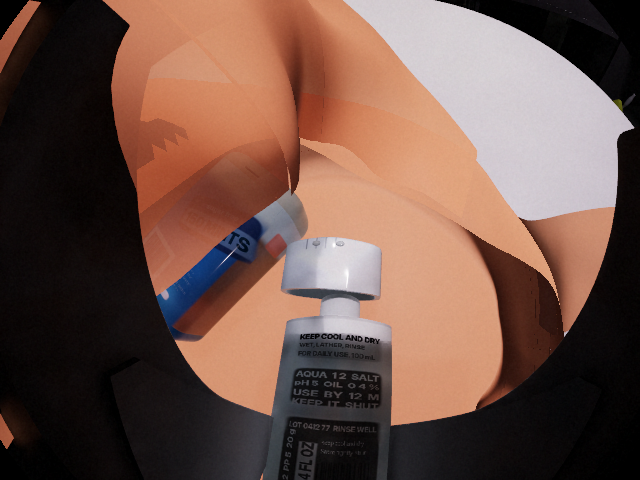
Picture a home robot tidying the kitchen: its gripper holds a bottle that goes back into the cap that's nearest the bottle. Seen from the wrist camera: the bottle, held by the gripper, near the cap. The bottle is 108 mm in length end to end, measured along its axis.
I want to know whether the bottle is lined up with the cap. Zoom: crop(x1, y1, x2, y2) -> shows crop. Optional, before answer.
crop(250, 270, 430, 450)
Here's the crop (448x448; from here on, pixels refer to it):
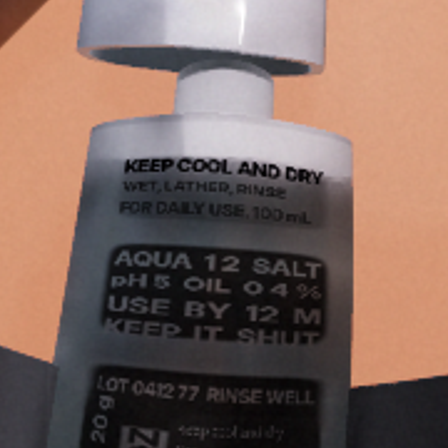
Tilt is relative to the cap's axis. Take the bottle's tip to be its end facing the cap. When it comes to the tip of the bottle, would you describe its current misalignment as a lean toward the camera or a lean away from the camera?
Away
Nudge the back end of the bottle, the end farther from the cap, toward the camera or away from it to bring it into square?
Away from it
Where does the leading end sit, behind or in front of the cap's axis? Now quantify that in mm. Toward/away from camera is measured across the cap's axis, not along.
Can't tell exactly from this view: probably between 7.0 mm in front and 5.0 mm behind. A closer look or another angle would help.
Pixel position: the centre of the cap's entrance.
(198, 62)
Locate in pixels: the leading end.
(225, 81)
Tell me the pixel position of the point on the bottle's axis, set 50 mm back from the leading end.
(202, 360)
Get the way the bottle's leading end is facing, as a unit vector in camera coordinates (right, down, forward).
[0.10, -0.77, 0.63]
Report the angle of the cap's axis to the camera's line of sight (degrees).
80°
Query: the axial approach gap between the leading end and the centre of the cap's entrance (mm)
2.9 mm
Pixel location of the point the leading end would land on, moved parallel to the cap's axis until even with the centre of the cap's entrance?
(227, 65)
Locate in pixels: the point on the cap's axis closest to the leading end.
(197, 77)
